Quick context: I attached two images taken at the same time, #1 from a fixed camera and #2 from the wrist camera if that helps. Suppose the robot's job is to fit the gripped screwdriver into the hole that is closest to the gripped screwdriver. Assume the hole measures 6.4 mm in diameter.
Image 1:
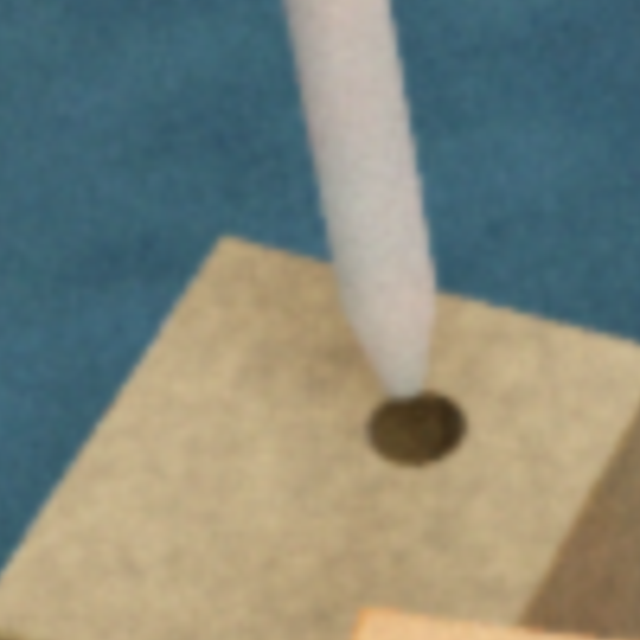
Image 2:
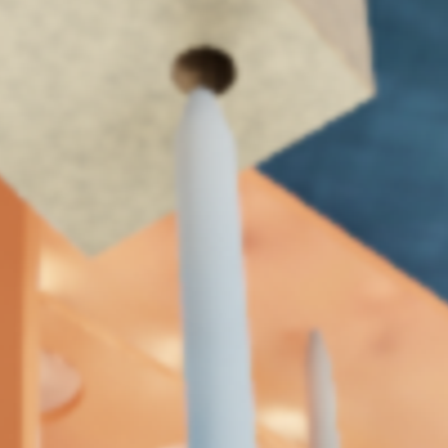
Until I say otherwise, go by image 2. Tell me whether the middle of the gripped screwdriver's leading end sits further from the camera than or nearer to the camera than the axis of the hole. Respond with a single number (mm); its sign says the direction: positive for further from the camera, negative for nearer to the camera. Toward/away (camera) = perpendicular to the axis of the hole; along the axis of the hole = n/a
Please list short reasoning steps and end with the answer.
Image 2: leading end at (201, 99), hole at (203, 72)
Image 1: leading end at (403, 384), hole at (416, 428)
Let g be the gap along the axis, d the offset away from image 2's camera, and s the offset to the right in image 2
s ≈ -0.4 mm
In image 2 it looks 2.4 mm out along the axis: 0.65 g + 0.76 d = 2.4
In image 1 it looks 2.8 mm out along the axis: 0.68 g - 0.66 d + 0.33 s = 2.8
Solving: g = 4.0 mm, d = -0.3 mm
So: -0.3

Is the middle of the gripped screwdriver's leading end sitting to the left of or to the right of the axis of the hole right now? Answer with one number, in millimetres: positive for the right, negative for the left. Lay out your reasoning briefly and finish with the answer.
Leading end at (201, 99), hole at (203, 72)
Gap along the axis ≈ 4.0 mm
Pushed straight in, it lands at (199, 70)
Its miss has a component of 3.7 px to the left
Scale that way ≈ 10.39 px/mm
Offset = 3.7 / 10.39 = 0.4 mm
So: -0.4

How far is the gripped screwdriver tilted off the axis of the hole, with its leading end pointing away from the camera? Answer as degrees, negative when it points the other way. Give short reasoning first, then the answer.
Leading end at (201, 99)
30 mm back along its center line: (213, 304)
If it were straight, that would be at (213, 330)
The difference has a component of 24.7 px nearer to the camera
At about 8.12 px/mm, that's 24.7 / 8.12 = 3.0 mm
Its tail end leans asin(3.0 / 30) = 6° that way, so its leading end points further from the camera
So: 6
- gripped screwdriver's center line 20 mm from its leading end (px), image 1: (358, 125)
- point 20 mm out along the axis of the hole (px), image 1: (389, 195)
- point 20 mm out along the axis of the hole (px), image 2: (211, 220)
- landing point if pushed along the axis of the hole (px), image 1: (409, 428)

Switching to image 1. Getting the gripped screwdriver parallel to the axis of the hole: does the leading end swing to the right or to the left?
left

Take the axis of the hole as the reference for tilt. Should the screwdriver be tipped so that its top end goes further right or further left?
right
